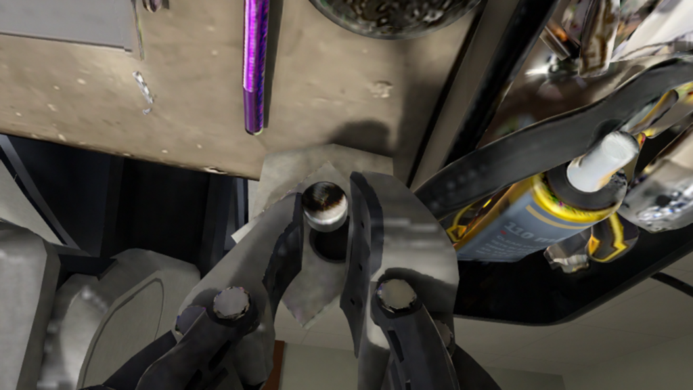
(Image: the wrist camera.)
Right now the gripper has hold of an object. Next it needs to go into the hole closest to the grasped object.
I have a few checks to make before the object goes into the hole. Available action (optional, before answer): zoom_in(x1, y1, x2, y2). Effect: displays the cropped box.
zoom_in(270, 180, 380, 290)
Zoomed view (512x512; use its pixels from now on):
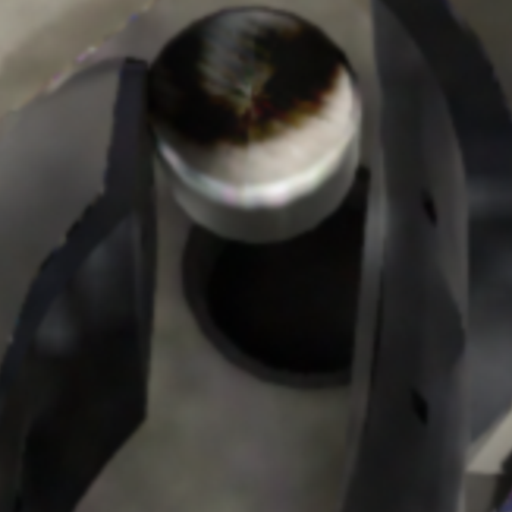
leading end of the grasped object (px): [259, 154]
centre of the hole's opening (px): [310, 269]
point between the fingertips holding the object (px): [256, 99]
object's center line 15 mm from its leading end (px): [254, 102]
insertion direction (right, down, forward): [0.01, 0.35, 0.94]
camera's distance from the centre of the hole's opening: 15.2 cm
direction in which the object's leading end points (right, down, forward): [-0.03, 0.28, 0.96]
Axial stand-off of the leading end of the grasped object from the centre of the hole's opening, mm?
Can't tell exactly when looking along the axis: roughly 12 to 28 mm. A side view would help.
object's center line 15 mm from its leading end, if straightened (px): [247, 86]
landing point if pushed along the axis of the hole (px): [271, 214]
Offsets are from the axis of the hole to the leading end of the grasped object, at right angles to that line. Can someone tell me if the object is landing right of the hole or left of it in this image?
It's landing left of it.
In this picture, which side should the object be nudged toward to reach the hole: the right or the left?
It should be nudged toward the right.
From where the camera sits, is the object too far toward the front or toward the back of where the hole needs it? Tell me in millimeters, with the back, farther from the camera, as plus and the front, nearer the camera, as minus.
+5.1 mm
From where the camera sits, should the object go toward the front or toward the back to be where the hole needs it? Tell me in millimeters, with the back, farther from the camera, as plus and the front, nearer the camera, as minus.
-5.1 mm
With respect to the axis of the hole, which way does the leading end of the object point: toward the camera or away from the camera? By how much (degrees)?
away, 4 degrees
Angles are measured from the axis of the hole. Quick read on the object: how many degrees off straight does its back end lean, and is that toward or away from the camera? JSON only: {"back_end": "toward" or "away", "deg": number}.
{"back_end": "toward", "deg": 4}
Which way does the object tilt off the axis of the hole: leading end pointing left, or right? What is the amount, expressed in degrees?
left, 1 degree
